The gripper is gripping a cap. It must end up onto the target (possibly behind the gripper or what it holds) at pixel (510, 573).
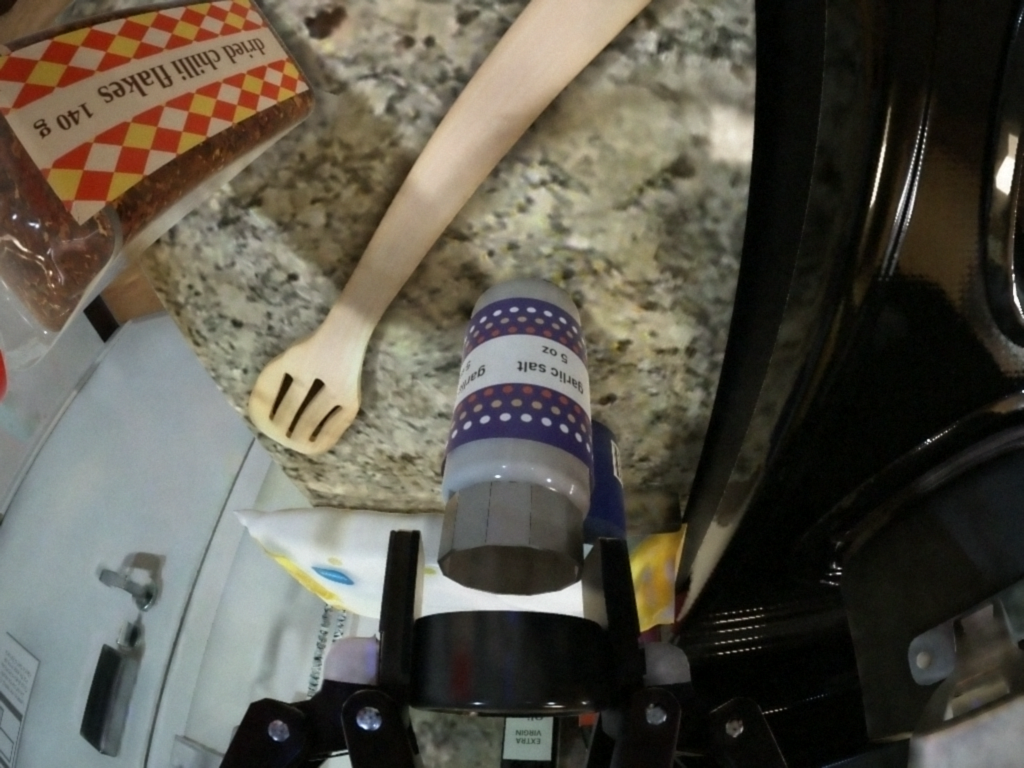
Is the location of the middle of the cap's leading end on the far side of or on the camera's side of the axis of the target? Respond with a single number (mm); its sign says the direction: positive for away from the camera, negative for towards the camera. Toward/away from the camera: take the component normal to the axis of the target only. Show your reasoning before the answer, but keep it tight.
Leading end at x=505, y=629, target at x=510, y=573
Gap along the axis ≈ 17.7 mm
Pushed straight on, it lands at x=510, y=563
Its miss has a component of 9.6 px towards the camera
Scale that way ≈ 1.4 px/mm
Offset = 9.6 / 1.4 = 6.9 mm
Answer: -6.9
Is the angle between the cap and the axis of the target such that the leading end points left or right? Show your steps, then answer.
Leading end at x=505, y=629
20 mm back along its center line: x=507, y=710
If it were straight, that would be at x=500, y=710
The difference has a component of 7.3 px right
At about 4.5 px/mm, that's 7.3 / 4.5 = 1.6 mm
Its back end leans asin(1.6 / 20) = 5° that way, so its leading end points left
Answer: Left
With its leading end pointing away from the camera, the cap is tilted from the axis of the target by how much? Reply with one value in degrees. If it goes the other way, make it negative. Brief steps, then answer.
If it were straight, the cap would be seen about 76° from end-on
It's seen about 77° from end-on
Its back end leans 77 - 76 = 1° away from the camera, so its leading end points towards the camera
Answer: -1
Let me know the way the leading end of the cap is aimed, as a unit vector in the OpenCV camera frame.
[-0.02, -0.73, 0.68]
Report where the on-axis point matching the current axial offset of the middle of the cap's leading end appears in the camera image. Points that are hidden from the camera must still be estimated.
x=506, y=636
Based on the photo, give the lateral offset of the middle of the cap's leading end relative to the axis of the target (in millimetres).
6.9
